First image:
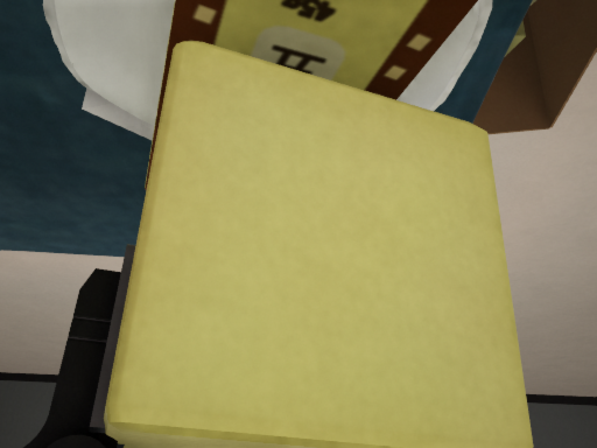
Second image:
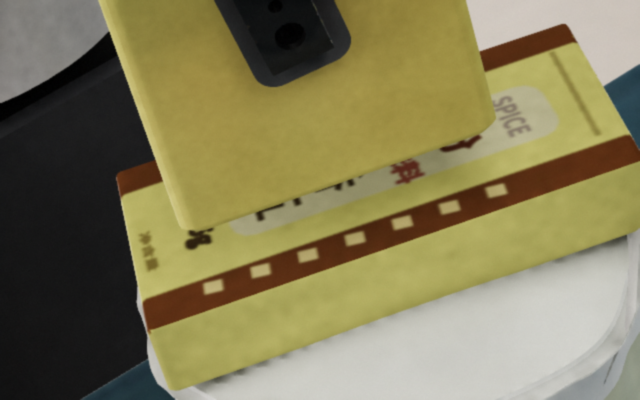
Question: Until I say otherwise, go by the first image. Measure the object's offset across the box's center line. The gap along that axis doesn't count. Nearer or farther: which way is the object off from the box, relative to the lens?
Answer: Nearer

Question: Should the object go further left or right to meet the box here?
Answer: left

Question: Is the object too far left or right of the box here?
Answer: right
